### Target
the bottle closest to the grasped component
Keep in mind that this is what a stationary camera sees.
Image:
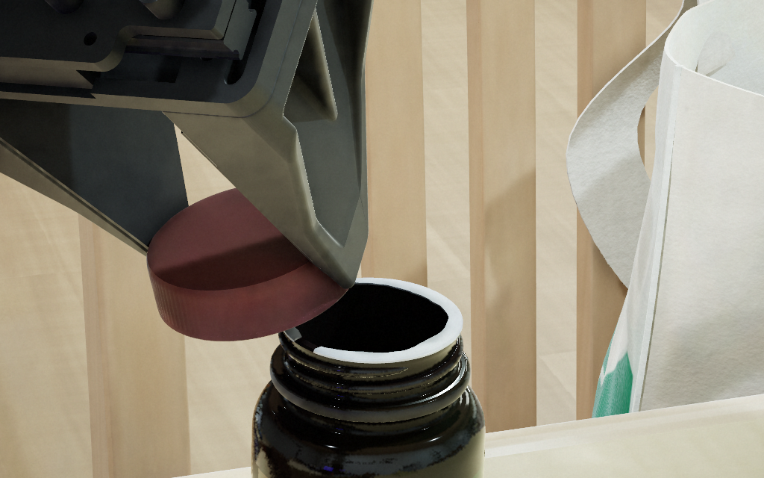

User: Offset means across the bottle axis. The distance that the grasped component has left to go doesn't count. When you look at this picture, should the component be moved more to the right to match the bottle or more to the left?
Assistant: right
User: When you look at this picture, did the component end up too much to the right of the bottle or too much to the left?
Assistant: left
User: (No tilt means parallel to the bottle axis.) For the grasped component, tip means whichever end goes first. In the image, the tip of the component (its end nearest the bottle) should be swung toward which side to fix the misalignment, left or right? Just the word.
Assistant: left
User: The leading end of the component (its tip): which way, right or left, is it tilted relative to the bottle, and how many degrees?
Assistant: Right, 13°
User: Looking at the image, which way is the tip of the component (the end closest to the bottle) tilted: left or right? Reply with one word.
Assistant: right
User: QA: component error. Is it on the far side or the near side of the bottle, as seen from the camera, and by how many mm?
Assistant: Far side, 4 mm
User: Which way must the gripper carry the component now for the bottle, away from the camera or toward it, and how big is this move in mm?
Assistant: Toward the camera, 4 mm.
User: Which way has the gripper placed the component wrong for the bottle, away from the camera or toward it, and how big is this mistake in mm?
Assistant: Away from the camera, 4 mm.
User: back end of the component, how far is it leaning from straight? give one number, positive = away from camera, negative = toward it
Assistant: -5°
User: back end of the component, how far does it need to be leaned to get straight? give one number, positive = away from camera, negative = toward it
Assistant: +5°
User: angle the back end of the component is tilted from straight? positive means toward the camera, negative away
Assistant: +5°
